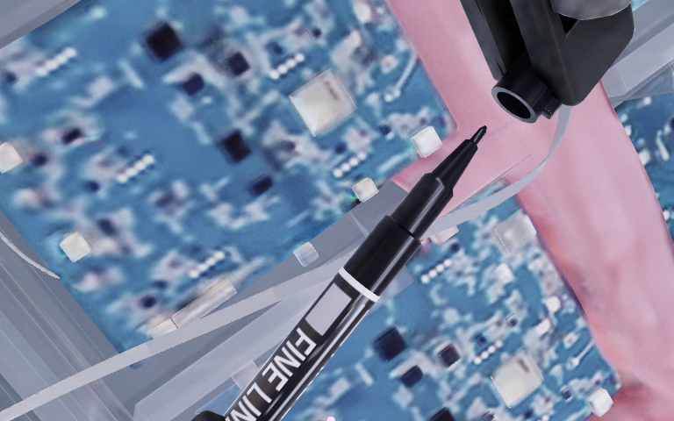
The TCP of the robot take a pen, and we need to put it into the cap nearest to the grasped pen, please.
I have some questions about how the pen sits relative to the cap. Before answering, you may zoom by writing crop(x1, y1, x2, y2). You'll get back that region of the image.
crop(360, 20, 570, 230)
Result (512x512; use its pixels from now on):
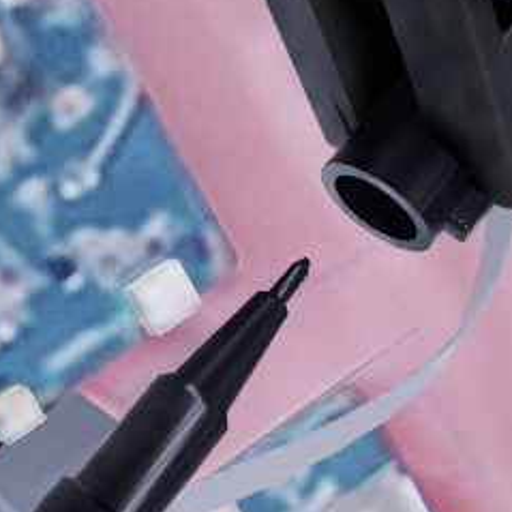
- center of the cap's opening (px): [376, 207]
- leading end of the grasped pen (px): [307, 259]
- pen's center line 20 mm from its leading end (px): [154, 449]
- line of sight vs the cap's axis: 68°
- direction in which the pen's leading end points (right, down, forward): [0.62, -0.78, -0.04]
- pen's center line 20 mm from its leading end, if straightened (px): [155, 445]
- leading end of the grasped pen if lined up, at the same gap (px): [324, 270]
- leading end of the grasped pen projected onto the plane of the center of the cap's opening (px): [359, 196]
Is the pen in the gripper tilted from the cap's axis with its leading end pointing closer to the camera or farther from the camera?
closer
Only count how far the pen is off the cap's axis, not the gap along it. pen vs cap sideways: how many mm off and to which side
2 mm, left
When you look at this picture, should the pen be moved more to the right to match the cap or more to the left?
right
